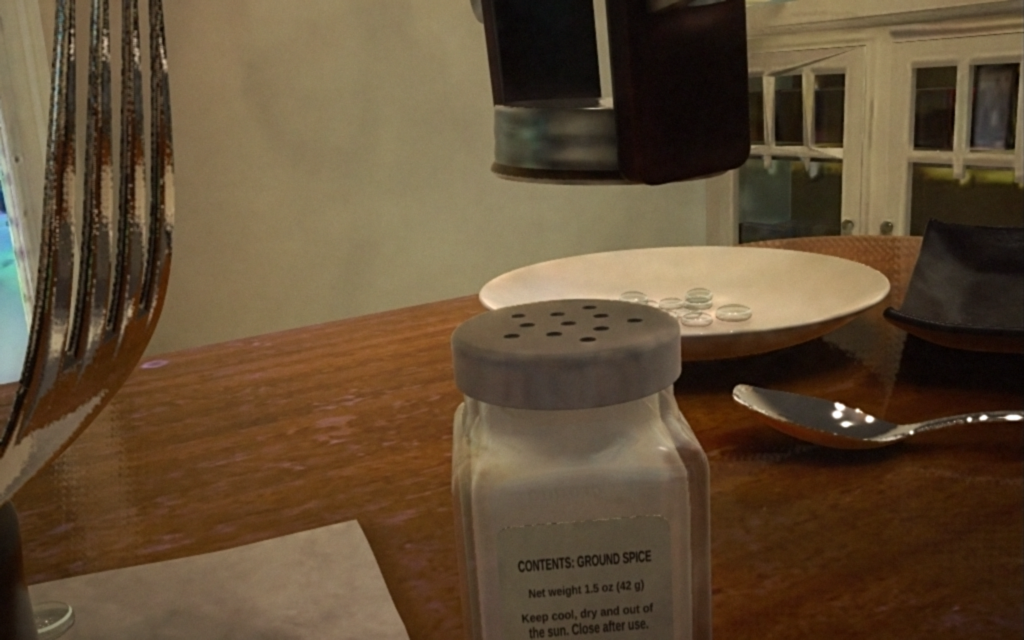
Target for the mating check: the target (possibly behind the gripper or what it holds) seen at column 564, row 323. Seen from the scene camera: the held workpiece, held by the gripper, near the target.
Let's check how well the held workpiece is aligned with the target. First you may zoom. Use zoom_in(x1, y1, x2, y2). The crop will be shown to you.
zoom_in(410, 0, 890, 480)
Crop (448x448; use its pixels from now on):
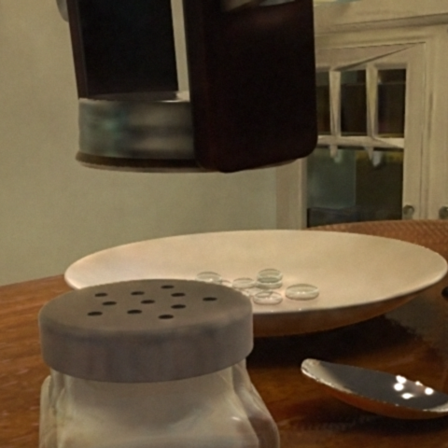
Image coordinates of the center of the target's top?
(143, 302)
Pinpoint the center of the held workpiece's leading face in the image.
(185, 159)
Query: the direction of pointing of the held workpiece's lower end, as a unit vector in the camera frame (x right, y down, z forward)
[0.02, 0.97, 0.26]
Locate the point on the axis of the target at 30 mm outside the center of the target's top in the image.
(135, 142)
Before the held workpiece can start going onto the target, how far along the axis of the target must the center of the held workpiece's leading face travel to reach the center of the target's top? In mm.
24.7 mm
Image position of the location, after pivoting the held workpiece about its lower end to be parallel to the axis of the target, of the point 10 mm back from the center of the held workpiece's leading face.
(183, 108)
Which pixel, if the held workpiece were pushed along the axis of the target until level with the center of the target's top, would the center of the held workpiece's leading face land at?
(190, 280)
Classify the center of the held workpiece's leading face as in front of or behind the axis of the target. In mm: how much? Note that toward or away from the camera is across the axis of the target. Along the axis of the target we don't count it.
behind, 15.6 mm
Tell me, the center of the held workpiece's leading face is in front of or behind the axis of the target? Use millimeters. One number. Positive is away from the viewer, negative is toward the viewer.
15.6
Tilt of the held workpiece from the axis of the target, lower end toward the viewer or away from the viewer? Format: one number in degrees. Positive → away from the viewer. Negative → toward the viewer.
0
